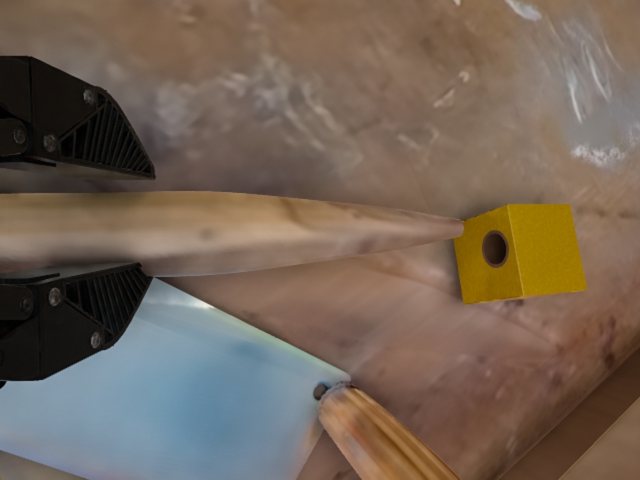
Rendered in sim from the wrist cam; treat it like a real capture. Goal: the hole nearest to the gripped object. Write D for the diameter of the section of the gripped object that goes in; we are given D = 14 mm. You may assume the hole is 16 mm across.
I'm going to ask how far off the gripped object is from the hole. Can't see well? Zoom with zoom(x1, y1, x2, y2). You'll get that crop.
zoom(330, 90, 580, 340)
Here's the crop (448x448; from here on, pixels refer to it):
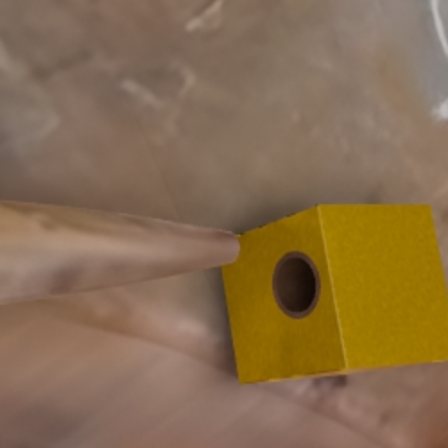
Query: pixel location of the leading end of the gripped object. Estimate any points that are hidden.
[235, 247]
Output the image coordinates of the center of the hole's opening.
[295, 284]
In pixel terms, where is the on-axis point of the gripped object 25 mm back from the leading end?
[155, 248]
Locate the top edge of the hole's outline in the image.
[294, 257]
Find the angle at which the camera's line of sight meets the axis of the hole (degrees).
48
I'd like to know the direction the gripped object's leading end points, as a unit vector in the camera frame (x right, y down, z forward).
[0.93, -0.02, 0.38]
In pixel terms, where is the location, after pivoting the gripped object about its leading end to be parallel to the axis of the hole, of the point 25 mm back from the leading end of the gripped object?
[157, 249]
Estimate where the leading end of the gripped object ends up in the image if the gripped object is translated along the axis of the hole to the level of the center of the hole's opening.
[313, 245]
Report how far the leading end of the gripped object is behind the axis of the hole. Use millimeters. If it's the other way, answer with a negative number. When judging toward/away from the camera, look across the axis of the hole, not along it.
-7.6
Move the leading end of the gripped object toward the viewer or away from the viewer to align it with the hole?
away
